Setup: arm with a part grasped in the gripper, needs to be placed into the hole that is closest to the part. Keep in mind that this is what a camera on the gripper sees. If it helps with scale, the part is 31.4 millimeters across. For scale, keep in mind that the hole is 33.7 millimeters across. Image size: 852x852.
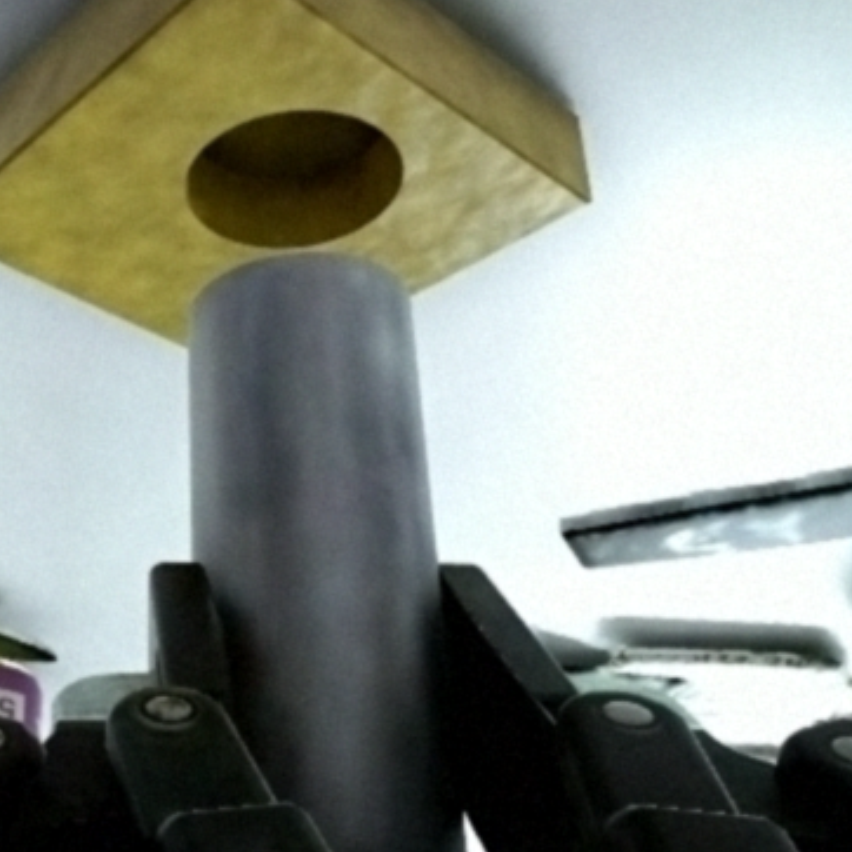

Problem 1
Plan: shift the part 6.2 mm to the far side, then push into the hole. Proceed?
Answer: Yes. It's already straight, so go ahead.
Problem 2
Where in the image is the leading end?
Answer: (297, 316)
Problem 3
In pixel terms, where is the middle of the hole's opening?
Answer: (292, 184)
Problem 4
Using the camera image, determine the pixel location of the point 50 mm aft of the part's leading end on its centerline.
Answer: (316, 649)
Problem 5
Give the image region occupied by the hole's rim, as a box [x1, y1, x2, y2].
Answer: [185, 110, 403, 248]
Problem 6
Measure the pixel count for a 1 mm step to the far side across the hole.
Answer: 4.0
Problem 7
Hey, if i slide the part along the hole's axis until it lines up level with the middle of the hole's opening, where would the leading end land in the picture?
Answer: (290, 159)
